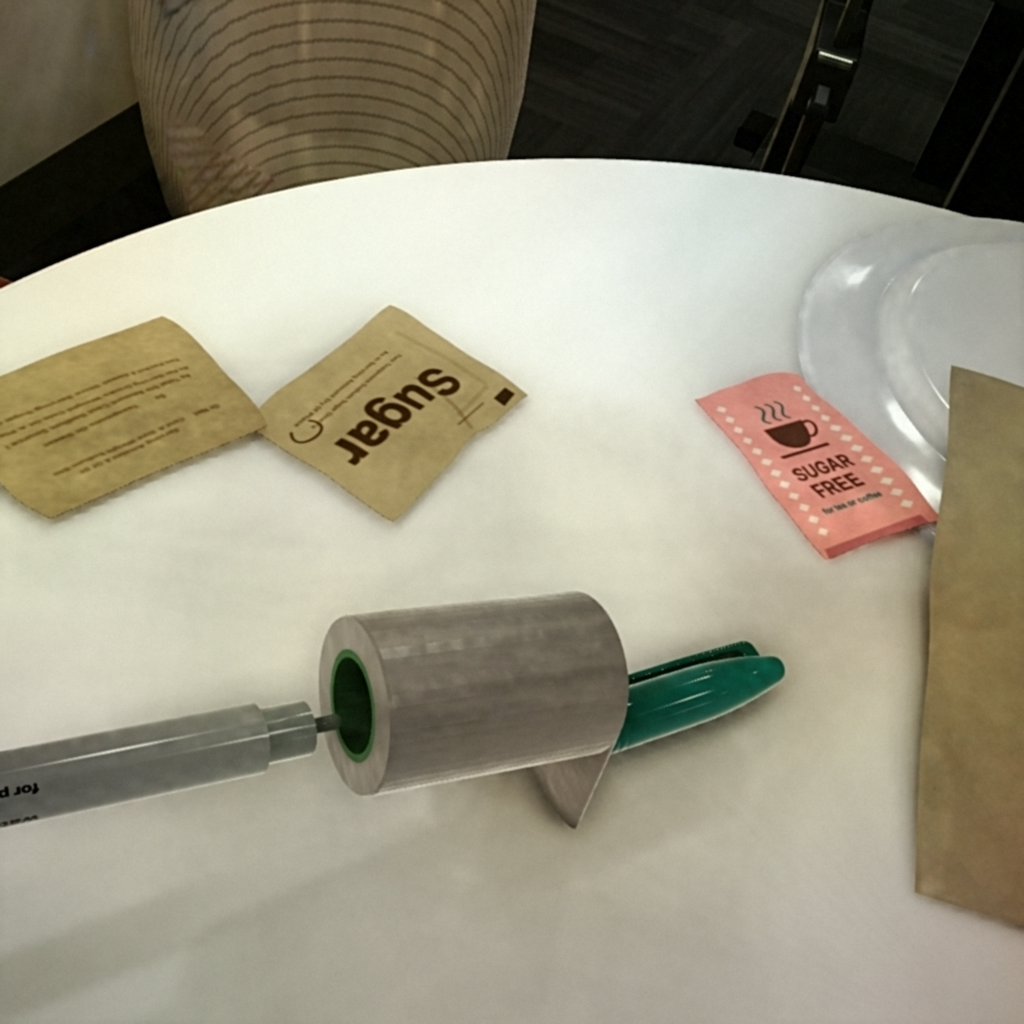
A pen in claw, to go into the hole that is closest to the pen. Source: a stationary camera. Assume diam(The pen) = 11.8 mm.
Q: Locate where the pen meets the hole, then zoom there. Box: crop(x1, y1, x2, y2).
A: crop(10, 500, 430, 920)
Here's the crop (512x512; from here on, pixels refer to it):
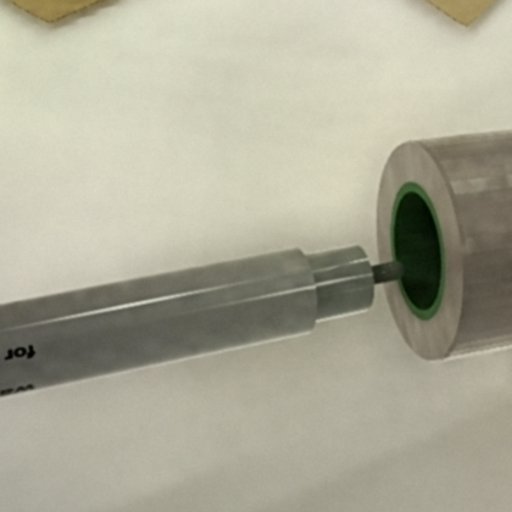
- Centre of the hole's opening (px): (416, 250)
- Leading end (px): (404, 268)
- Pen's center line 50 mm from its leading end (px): (33, 344)
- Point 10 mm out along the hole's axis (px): (349, 260)
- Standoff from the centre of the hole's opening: 0.9 mm
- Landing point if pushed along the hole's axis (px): (409, 267)

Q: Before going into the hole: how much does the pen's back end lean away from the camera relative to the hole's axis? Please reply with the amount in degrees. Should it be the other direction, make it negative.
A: -2

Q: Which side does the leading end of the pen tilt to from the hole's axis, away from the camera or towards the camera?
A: Away

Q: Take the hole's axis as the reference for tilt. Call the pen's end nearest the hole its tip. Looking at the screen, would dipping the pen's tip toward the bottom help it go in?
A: Yes

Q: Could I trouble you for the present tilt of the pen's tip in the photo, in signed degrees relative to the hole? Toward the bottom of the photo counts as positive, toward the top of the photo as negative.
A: -3°

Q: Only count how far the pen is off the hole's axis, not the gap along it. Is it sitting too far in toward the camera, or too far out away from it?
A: Too far out away from it

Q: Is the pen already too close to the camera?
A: No
